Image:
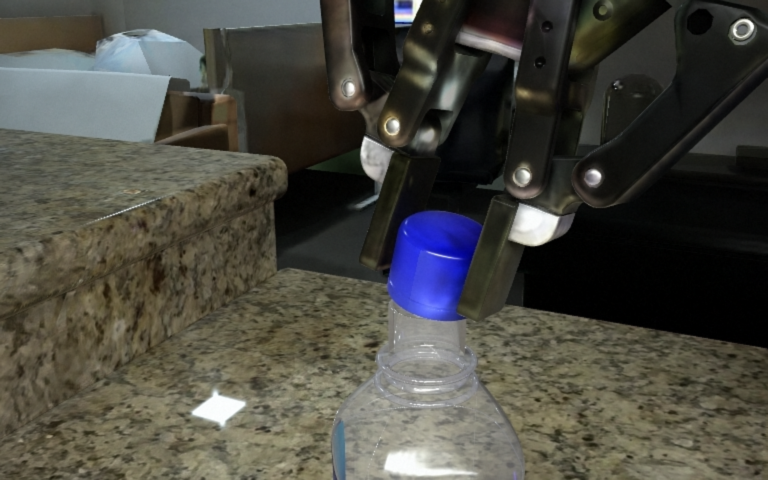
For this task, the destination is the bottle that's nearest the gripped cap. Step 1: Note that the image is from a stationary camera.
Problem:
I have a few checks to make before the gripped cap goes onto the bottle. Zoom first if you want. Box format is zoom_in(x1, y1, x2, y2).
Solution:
zoom_in(360, 180, 530, 350)
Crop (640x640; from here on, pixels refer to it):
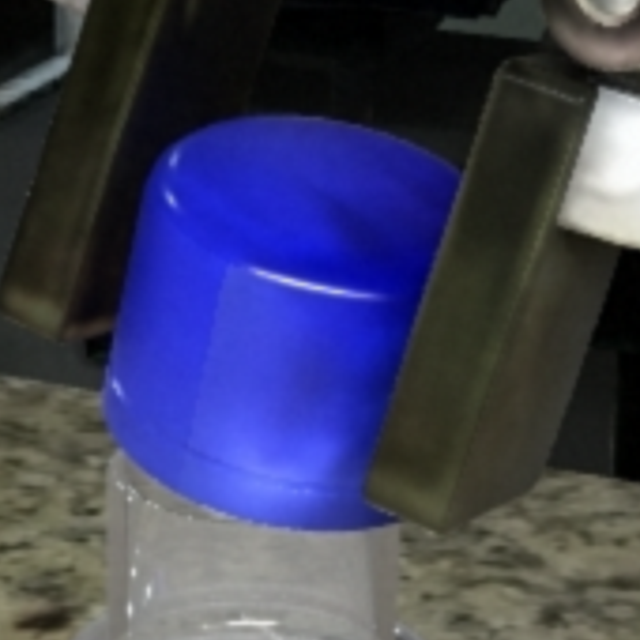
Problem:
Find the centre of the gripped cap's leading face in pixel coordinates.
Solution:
[280, 427]
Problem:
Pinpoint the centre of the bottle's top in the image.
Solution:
[254, 470]
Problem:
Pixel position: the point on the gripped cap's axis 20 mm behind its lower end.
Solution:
[325, 222]
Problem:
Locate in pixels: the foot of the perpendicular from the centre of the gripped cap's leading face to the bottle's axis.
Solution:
[254, 420]
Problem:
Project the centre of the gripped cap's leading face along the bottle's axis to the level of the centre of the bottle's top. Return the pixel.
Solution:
[279, 477]
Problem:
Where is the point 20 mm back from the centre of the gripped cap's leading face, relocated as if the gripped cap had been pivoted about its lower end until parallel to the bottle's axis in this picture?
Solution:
[285, 202]
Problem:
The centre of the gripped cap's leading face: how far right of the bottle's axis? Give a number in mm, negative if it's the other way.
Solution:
2.2
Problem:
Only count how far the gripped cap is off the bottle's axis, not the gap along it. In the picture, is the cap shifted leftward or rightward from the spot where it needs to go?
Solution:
It's shifted rightward.
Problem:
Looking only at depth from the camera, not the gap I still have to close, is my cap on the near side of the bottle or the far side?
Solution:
It's on the near side.
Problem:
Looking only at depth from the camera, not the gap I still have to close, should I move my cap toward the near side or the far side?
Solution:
Toward the far side.
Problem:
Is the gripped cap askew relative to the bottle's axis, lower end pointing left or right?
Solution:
Left
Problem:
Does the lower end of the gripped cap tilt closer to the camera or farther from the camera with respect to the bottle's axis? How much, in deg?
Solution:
Farther, 10°
